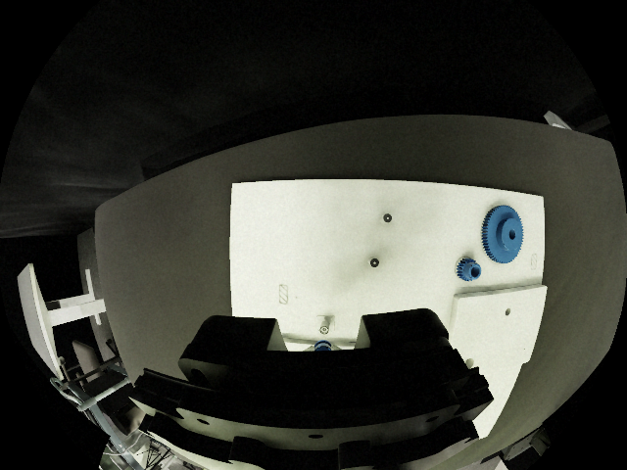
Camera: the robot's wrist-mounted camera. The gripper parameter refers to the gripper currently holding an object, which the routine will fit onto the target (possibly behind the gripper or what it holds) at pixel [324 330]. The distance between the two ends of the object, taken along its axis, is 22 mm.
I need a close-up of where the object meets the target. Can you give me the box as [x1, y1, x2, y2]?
[280, 290, 380, 390]
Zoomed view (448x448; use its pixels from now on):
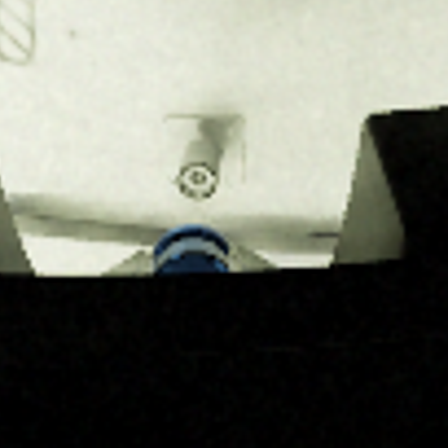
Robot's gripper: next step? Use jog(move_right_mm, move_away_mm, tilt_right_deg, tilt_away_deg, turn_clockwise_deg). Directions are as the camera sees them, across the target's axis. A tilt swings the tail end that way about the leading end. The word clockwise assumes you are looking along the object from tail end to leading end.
jog(-2.2, 0.3, -4, 12, 0)
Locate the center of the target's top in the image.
[197, 182]
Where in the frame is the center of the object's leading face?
[192, 261]
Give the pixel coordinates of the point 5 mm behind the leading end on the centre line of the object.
[192, 270]
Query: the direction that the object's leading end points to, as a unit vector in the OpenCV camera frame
[0.03, 0.19, 0.98]
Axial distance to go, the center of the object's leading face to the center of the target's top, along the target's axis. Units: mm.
33.5 mm
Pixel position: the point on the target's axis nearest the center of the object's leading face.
[180, 260]
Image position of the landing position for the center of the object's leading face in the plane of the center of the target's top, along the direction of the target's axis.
[207, 183]
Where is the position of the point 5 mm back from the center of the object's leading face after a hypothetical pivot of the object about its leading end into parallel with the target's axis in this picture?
[189, 275]
